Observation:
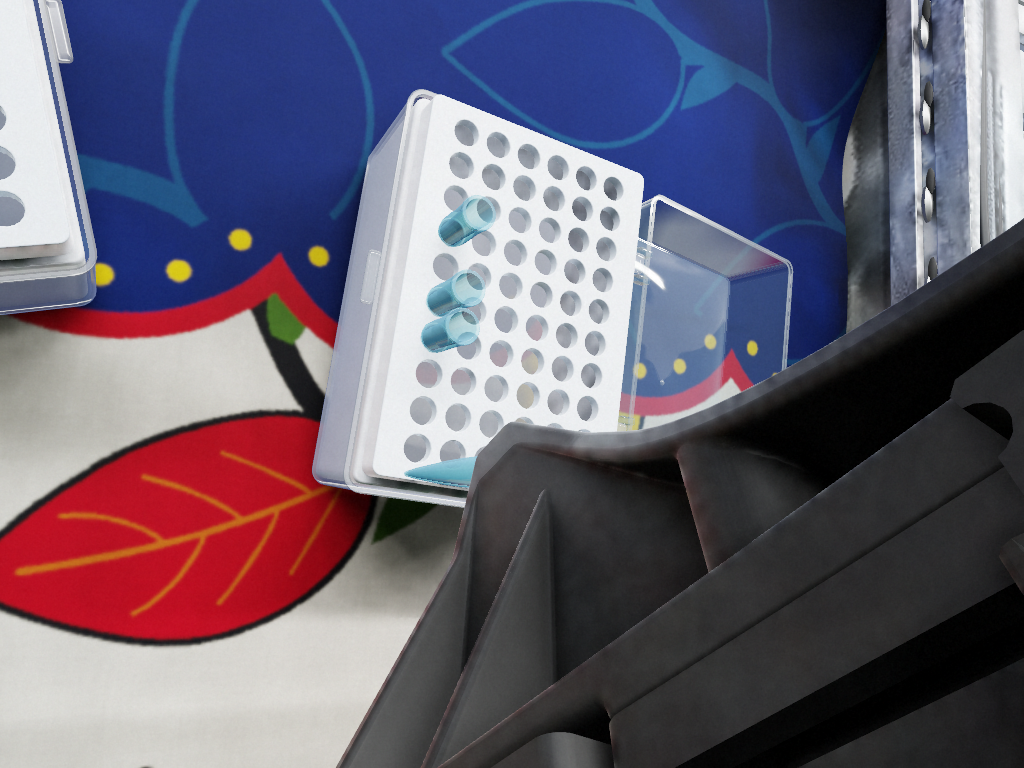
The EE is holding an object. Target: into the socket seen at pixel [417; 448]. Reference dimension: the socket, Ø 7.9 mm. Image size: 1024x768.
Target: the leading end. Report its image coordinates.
(406, 473)

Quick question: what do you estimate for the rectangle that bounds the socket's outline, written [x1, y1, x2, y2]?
[404, 434, 431, 462]

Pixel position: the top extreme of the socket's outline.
(417, 434)

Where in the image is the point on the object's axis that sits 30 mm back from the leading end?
(451, 472)

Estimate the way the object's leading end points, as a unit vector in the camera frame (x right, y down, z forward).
[-0.47, 0.11, 0.88]

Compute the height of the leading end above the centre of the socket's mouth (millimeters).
3 mm

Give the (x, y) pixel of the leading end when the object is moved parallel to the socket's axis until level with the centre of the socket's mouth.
(402, 473)

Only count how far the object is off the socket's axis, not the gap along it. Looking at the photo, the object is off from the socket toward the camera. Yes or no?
Yes

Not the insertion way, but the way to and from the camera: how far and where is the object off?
4 mm too close to the camera

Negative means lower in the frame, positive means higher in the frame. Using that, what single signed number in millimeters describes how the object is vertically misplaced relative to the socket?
-7 mm

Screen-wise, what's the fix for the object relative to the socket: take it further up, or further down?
Take it further up on the screen.

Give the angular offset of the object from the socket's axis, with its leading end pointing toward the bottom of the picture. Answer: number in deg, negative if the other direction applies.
1.0

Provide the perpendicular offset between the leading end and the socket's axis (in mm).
8 mm
